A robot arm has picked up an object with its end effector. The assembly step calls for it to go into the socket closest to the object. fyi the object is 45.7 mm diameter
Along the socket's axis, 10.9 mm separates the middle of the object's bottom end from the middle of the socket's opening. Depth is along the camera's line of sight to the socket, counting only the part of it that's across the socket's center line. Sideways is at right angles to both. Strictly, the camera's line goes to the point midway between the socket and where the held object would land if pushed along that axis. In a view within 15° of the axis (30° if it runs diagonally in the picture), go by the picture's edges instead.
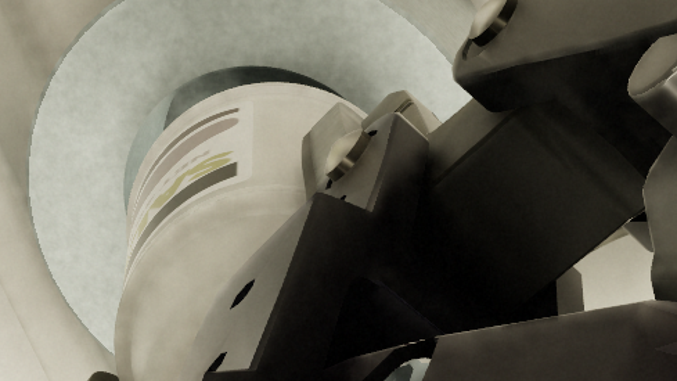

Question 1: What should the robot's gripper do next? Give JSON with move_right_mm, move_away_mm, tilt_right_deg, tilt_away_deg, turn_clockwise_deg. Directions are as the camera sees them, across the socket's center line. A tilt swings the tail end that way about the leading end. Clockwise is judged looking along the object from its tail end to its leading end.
{"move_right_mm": -3.8, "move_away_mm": 2.8, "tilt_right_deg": -8, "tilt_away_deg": 10, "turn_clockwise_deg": 0}
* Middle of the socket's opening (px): (259, 201)
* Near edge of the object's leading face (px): (341, 96)
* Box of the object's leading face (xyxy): [129, 82, 417, 360]
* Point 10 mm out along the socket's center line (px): (246, 224)
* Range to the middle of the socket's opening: 21.7 cm
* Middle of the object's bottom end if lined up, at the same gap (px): (245, 226)
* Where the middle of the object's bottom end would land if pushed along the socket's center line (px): (287, 199)
